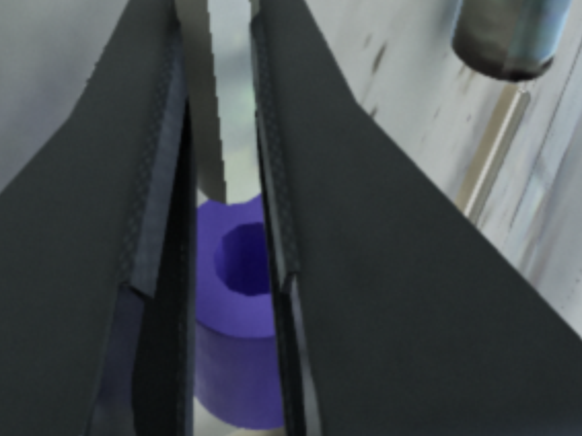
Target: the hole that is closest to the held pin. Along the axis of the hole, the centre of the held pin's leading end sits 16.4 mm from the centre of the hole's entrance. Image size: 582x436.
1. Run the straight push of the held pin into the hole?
Not yet. Tilt the held pin's back end 8° nearer to the camera, pivoting on its leading end. Move the held pin 2 mm to the right and 2 mm nearer to the camera. Then guide it straight in.
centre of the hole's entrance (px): (254, 258)
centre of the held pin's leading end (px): (232, 174)
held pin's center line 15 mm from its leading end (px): (224, 89)
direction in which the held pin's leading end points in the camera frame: [0.03, 0.78, 0.63]
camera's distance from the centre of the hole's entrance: 16.8 cm
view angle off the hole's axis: 29°
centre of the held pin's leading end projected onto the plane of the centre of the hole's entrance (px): (238, 242)
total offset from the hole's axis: 3 mm
